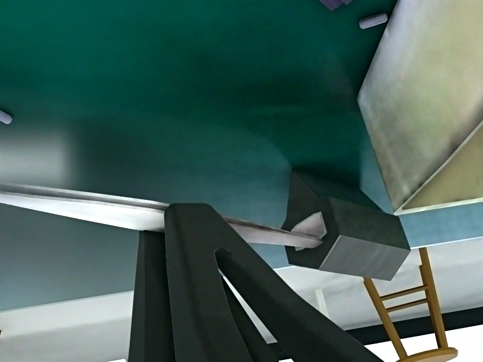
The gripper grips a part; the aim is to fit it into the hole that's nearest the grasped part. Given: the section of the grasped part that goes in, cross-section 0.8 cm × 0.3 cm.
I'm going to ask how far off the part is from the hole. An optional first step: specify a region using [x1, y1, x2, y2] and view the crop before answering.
[230, 190, 360, 320]
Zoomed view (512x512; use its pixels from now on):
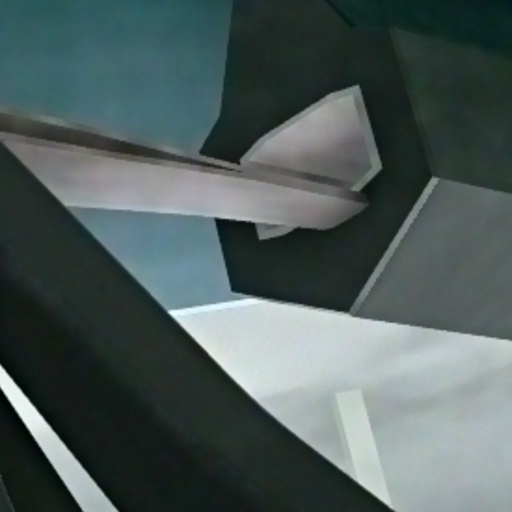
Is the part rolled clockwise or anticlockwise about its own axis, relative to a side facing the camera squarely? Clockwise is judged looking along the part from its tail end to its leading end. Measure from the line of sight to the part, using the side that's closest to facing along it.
anticlockwise
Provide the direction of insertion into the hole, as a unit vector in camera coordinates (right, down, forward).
[0.77, 0.21, 0.61]
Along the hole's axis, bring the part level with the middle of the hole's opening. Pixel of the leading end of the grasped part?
(346, 211)
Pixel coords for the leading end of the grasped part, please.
(344, 211)
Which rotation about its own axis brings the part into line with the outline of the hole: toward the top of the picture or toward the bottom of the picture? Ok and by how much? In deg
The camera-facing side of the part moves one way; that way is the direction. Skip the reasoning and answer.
down, 2°
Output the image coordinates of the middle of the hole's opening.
(308, 163)
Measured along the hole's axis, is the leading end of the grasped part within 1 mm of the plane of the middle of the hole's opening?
yes
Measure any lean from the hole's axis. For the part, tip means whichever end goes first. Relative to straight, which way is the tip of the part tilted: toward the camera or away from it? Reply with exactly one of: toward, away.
away
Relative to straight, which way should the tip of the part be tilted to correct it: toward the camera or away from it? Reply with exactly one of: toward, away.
toward
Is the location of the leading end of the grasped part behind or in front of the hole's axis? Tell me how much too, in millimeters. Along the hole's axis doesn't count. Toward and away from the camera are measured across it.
in front, 5.6 mm
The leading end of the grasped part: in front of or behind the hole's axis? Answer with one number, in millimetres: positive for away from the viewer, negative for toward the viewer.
-5.6
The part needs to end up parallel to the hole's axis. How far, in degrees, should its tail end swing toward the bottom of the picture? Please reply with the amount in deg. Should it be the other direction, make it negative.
-1
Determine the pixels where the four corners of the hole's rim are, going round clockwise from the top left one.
(246, 153), (350, 88), (374, 174), (267, 237)
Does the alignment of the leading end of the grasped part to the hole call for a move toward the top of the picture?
yes
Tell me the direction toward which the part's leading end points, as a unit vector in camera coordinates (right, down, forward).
[0.69, 0.18, 0.70]
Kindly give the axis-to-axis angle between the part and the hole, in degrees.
7°
